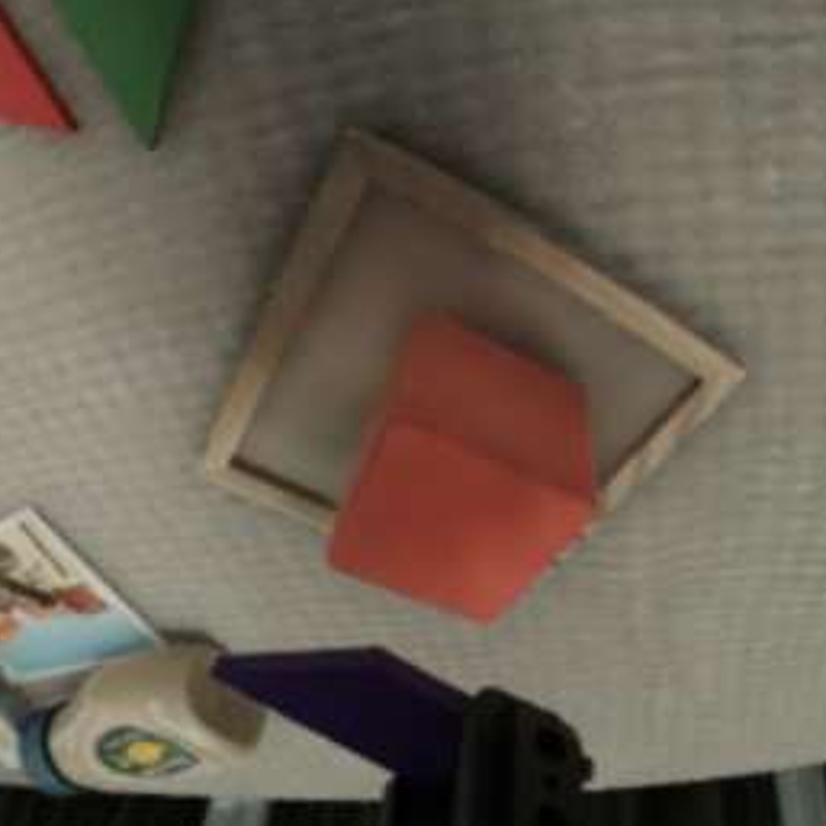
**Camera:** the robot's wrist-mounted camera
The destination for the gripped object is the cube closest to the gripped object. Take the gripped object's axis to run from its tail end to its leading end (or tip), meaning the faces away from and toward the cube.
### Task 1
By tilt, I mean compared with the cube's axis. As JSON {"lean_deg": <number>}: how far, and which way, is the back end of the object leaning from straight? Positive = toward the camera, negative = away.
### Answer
{"lean_deg": 10}

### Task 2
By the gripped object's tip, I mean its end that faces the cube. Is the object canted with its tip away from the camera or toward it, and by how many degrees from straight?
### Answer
Tip away from the camera, 10°

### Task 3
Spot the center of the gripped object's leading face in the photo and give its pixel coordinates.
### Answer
[405, 711]

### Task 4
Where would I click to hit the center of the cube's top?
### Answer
[450, 541]

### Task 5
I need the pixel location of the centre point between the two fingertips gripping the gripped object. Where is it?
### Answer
[473, 778]

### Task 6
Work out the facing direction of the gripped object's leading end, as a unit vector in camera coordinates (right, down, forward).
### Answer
[0.20, -0.56, 0.80]

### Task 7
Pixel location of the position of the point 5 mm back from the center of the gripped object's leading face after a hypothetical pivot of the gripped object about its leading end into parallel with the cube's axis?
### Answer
[403, 733]

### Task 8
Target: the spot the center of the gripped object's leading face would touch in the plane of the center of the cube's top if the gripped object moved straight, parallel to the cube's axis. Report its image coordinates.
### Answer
[426, 541]

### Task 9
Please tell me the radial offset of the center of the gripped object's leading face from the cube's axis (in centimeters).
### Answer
0.58
